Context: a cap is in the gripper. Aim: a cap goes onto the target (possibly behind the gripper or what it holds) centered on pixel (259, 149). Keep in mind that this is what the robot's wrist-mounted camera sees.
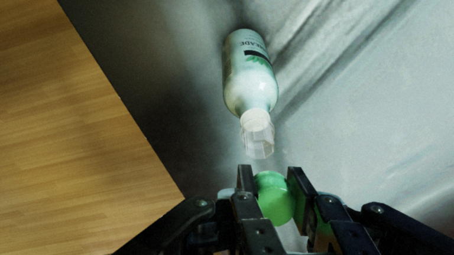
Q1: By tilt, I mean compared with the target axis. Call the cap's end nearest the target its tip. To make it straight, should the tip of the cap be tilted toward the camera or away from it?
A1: The tip should be tilted 24° toward the camera.
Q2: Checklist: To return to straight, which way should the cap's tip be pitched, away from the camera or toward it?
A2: The tip should be pitched 24° toward the camera.
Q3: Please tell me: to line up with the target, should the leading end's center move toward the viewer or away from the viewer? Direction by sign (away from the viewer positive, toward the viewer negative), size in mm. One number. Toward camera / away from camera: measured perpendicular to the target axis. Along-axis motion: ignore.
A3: -0.2
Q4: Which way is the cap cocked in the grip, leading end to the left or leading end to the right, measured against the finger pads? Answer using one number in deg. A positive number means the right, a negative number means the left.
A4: -1
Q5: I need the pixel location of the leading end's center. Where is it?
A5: (267, 190)
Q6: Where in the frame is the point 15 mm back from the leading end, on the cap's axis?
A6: (272, 203)
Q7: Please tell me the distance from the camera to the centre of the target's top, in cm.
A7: 19.7 cm
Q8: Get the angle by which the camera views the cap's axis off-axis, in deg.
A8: 29 degrees
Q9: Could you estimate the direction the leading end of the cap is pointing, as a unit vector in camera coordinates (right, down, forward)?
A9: [-0.04, -0.27, 0.96]
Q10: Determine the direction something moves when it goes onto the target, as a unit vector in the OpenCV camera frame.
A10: [-0.03, -0.64, 0.77]
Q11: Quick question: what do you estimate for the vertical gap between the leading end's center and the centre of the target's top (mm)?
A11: 34.3 mm
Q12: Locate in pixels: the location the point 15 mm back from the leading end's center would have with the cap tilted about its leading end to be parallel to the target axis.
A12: (271, 212)
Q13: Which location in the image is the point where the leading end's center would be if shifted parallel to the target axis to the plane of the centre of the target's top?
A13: (260, 149)
